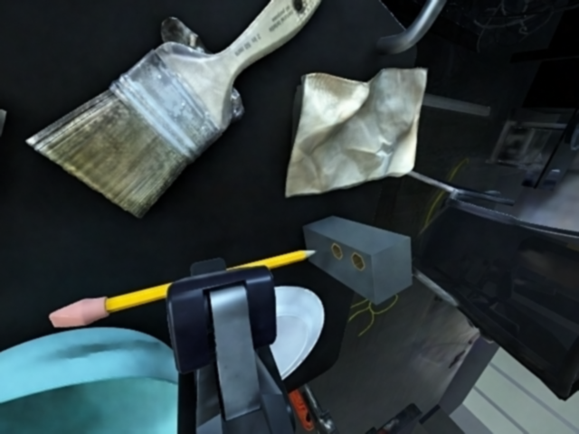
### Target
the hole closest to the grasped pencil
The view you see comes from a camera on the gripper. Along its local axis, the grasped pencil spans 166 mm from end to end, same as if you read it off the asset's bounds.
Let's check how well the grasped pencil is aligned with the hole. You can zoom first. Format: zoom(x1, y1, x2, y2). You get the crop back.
zoom(260, 210, 360, 310)
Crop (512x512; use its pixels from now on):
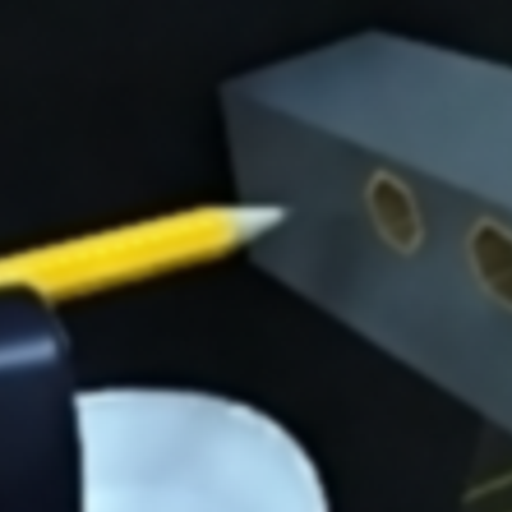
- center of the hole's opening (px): [394, 212]
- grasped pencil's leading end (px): [293, 211]
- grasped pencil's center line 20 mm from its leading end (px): [189, 238]
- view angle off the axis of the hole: 59°
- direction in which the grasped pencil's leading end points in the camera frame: [0.88, -0.15, 0.46]
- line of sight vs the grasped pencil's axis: 58°
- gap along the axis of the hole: 18 mm
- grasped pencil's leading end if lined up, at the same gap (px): [307, 249]
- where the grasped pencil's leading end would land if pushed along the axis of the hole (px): [379, 175]
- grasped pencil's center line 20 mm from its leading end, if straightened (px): [188, 253]

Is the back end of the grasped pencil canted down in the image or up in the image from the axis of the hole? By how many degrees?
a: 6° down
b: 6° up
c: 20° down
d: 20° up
b

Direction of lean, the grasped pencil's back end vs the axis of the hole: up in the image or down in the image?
up

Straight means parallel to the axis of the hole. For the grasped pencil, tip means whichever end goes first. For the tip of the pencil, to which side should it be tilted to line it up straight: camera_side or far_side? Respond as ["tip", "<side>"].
["tip", "camera_side"]

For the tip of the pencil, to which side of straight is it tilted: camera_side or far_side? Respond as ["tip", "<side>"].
["tip", "far_side"]

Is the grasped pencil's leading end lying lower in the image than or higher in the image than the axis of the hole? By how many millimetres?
higher, 7 mm

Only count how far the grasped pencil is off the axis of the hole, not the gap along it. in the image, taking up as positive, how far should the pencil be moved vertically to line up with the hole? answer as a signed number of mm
-7 mm
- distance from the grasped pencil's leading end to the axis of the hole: 7 mm
